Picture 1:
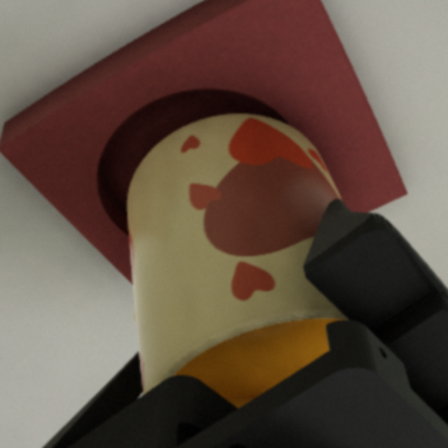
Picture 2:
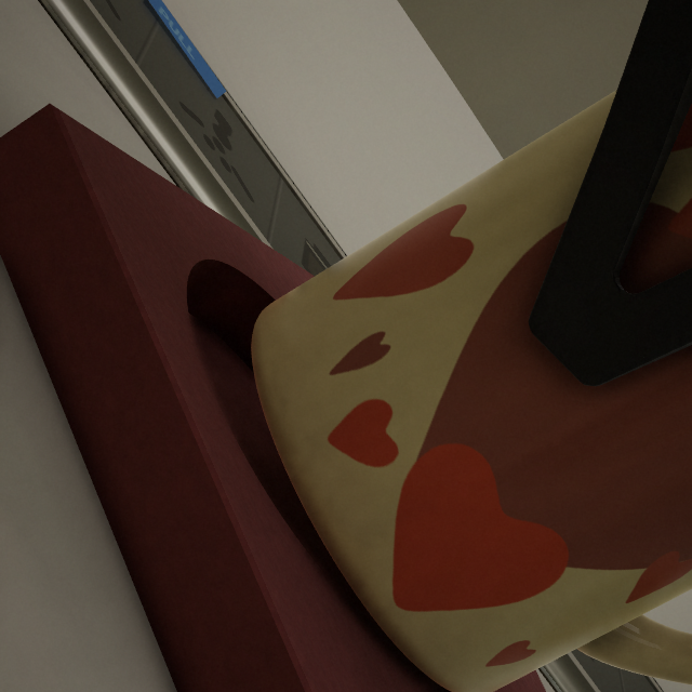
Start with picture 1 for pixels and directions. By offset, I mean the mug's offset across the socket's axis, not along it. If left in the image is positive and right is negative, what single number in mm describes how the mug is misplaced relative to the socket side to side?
-8.8 mm
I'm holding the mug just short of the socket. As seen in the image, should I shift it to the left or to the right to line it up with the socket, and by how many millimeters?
To the left, 8.8 mm
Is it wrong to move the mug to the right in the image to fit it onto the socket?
Yes
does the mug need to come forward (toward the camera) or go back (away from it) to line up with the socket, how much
forward, 9.1 mm
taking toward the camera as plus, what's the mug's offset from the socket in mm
-9.1 mm
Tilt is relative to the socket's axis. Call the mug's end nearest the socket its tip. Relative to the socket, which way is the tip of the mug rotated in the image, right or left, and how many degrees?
Left, 2 degrees
